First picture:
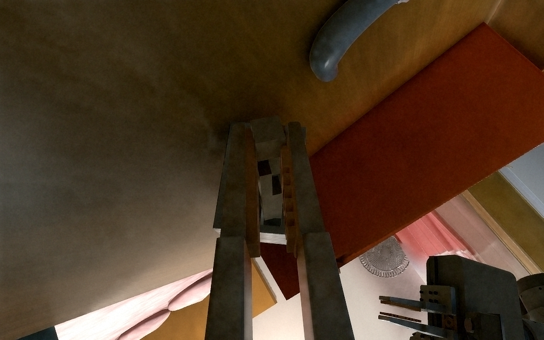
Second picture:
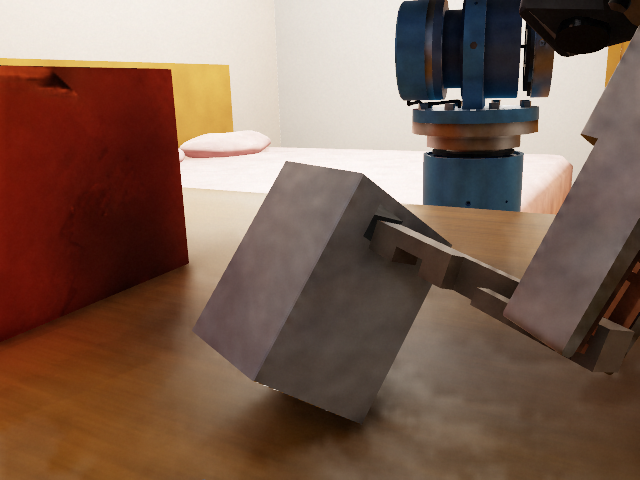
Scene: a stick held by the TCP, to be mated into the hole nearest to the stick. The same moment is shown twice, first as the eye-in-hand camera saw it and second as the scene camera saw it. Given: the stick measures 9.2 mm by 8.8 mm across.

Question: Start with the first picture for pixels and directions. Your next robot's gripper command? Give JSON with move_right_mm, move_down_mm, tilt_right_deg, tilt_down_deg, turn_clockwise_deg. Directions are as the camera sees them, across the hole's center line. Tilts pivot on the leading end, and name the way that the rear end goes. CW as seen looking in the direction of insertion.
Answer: {"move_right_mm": 0.0, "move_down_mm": 2.2, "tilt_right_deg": 0, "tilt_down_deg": 7, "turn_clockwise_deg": 19}

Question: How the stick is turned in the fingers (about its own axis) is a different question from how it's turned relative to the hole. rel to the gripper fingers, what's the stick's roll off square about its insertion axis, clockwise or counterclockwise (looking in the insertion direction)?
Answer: counterclockwise
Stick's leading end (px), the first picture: [271, 210]
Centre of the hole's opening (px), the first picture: [271, 215]
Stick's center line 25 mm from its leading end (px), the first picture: [270, 191]
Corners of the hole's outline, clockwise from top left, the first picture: [262, 204], [282, 206], [280, 226], [259, 224]
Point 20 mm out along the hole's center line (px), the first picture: [270, 206]
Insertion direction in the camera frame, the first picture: [0.01, 0.35, 0.93]
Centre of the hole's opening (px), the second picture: [383, 228]
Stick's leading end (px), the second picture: [384, 236]
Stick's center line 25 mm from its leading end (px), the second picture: [443, 265]
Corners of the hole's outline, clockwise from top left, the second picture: [380, 203], [402, 221], [386, 252], [363, 236]
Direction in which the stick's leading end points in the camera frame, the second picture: [-0.51, -0.31, 0.80]
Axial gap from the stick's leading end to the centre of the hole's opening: 2.0 mm
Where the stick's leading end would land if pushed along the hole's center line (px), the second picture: [380, 235]
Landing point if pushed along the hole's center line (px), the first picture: [271, 211]

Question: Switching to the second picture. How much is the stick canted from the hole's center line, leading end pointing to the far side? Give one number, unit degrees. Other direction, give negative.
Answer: 1.1

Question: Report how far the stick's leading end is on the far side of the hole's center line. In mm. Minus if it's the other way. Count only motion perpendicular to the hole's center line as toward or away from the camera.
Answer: -0.4
